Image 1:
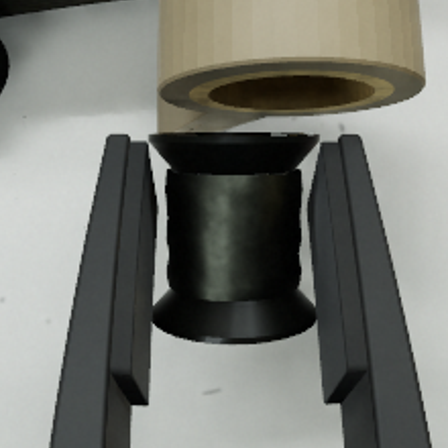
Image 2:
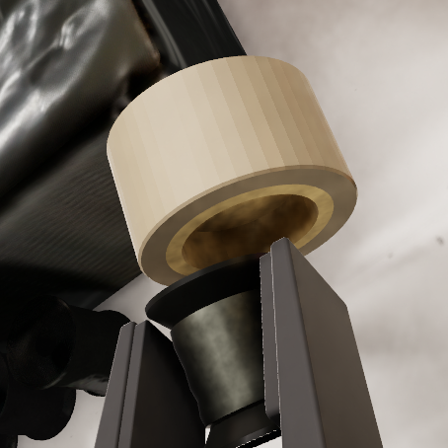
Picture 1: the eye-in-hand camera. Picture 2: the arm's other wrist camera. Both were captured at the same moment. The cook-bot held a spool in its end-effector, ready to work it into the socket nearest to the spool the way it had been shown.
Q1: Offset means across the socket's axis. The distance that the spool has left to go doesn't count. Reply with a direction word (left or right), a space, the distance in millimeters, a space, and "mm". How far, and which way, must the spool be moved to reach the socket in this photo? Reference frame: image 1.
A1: right 10.8 mm

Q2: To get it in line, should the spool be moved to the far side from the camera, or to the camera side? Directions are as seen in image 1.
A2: To the far side from the camera, 4.4 mm.

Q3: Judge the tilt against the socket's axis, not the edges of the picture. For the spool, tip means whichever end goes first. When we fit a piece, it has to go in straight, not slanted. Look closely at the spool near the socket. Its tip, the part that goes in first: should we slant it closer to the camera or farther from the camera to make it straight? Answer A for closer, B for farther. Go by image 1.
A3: B
